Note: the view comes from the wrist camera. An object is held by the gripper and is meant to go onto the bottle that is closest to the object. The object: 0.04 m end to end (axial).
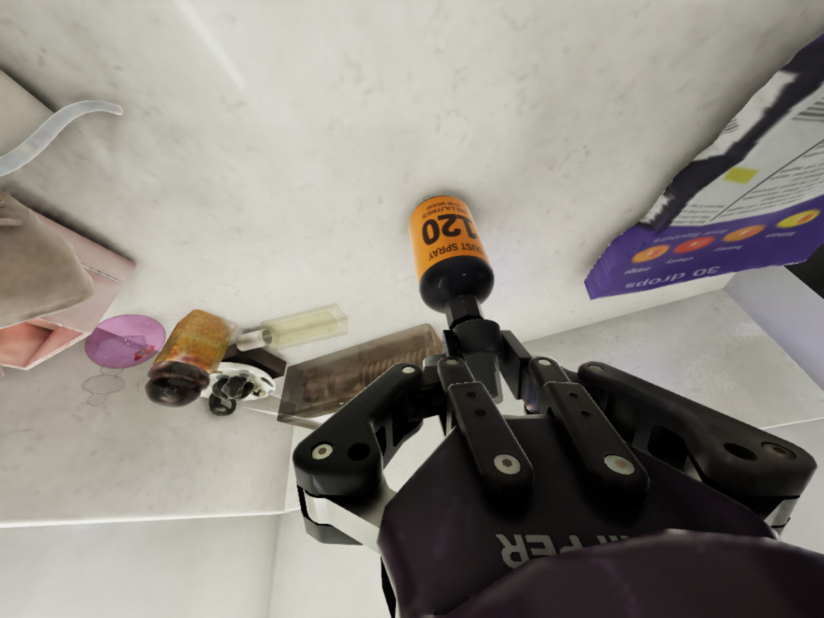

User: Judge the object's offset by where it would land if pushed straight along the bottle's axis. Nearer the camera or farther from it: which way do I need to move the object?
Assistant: Nearer the camera.
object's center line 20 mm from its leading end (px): (480, 363)
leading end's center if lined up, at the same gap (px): (468, 329)
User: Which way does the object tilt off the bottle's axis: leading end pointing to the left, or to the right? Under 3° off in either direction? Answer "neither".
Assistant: right
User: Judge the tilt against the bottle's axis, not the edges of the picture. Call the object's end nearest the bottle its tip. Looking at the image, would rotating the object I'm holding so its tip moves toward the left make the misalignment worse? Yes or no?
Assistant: No
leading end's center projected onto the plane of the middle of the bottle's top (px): (474, 324)
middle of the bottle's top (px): (466, 325)
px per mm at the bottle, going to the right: 1.8
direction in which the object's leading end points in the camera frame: [-0.02, -0.87, 0.50]
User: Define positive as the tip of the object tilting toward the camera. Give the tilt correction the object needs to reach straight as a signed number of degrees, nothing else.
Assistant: -4.3
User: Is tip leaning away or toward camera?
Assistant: toward
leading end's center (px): (475, 329)
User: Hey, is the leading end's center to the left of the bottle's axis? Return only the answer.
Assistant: no
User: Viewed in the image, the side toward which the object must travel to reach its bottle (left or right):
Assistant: Left
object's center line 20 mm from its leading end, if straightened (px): (485, 361)
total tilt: 8.4°
